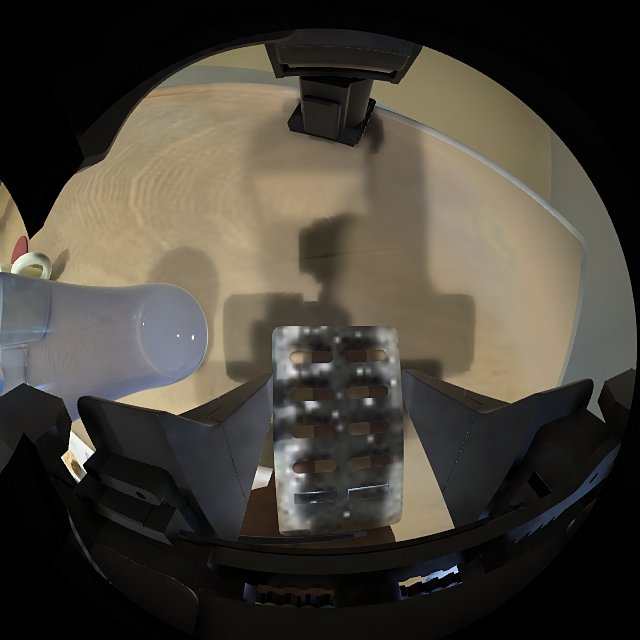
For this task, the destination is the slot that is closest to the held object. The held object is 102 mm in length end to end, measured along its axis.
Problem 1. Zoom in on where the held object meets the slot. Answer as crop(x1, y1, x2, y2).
crop(160, 250, 530, 620)
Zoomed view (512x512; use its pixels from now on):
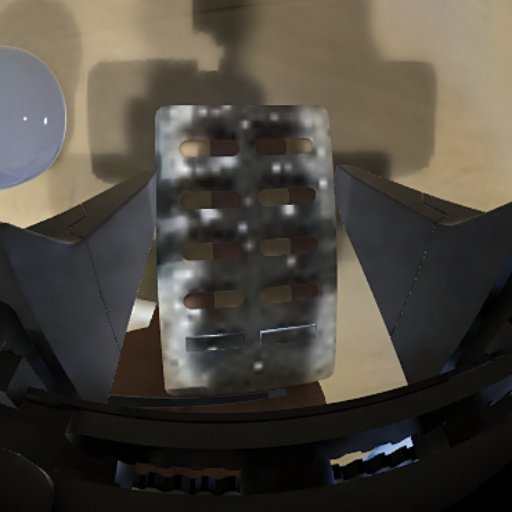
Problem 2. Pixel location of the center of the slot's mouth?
(180, 403)
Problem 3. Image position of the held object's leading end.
(252, 390)
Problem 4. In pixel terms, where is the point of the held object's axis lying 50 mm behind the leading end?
(250, 261)
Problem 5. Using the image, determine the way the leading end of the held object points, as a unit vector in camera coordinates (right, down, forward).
[0.03, 0.96, -0.27]
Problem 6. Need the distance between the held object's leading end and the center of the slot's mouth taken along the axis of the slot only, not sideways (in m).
0.0021 m
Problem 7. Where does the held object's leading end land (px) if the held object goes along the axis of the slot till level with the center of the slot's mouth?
(252, 394)
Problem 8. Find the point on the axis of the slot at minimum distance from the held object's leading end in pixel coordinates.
(180, 400)
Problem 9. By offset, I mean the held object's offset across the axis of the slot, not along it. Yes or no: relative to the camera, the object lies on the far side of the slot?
Yes
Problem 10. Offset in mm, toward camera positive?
-2.6 mm
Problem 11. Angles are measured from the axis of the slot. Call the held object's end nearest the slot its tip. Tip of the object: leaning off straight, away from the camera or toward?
Toward
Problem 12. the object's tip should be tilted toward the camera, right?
no
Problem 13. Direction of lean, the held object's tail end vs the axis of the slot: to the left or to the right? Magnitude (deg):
right, 1°
